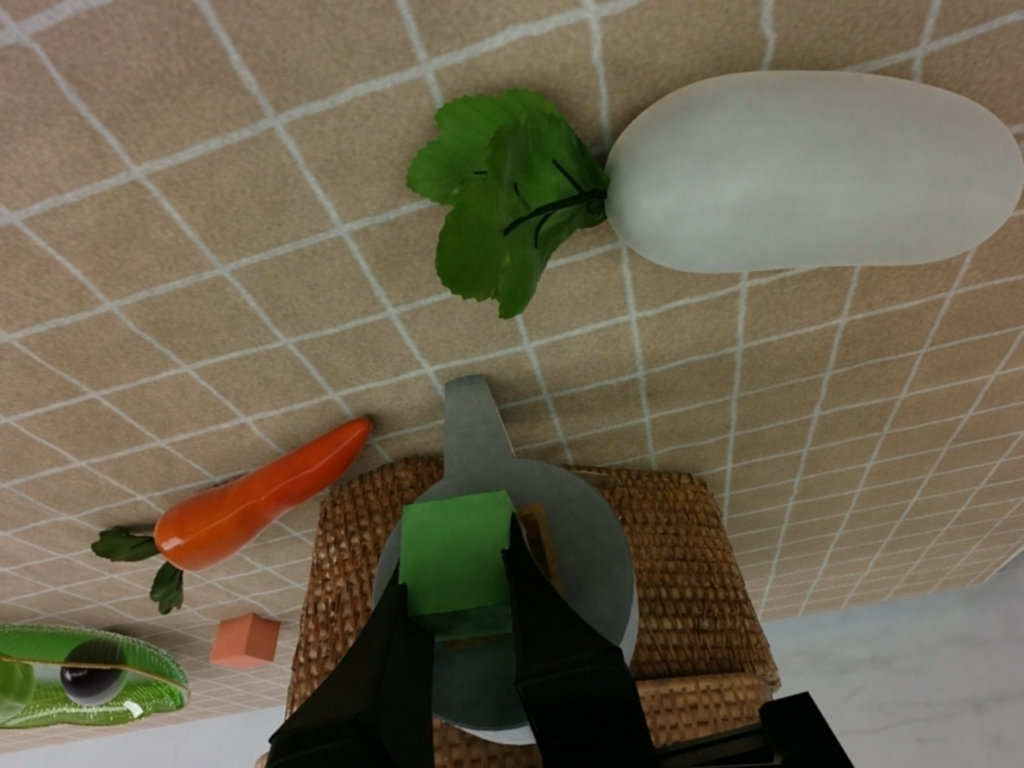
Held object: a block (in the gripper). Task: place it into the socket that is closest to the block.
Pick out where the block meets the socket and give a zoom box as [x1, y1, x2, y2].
[340, 480, 590, 730]
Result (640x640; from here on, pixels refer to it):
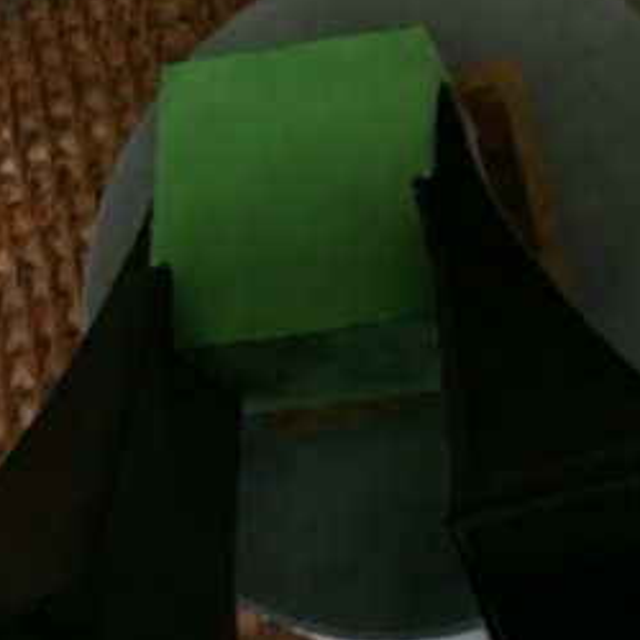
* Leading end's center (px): [366, 266]
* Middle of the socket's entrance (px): [402, 236]
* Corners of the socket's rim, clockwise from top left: [263, 149], [500, 81], [561, 336], [292, 410]
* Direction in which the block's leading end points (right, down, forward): [0.21, 0.60, 0.78]
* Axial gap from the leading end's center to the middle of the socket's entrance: 1 mm
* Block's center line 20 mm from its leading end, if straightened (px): [324, 212]
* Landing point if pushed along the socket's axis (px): [368, 268]
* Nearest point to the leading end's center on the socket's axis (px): [400, 233]
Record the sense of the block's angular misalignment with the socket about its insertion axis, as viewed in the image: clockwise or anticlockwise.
clockwise
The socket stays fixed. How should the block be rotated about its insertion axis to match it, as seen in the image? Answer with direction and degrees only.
counterclockwise 7 degrees
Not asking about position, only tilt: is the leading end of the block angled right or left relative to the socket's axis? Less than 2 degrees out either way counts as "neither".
neither
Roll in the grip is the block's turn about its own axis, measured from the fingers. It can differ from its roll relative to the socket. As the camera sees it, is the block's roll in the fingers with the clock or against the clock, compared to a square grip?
with the clock
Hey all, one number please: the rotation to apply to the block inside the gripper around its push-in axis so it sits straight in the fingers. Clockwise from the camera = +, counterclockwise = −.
-7°
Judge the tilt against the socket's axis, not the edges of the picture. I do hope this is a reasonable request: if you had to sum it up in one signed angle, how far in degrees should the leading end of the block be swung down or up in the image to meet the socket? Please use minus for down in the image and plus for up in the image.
-2°
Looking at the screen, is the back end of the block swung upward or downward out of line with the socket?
downward
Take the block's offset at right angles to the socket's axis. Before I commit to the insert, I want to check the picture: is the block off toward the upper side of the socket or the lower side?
It's off toward the lower side in the picture.
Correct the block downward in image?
No
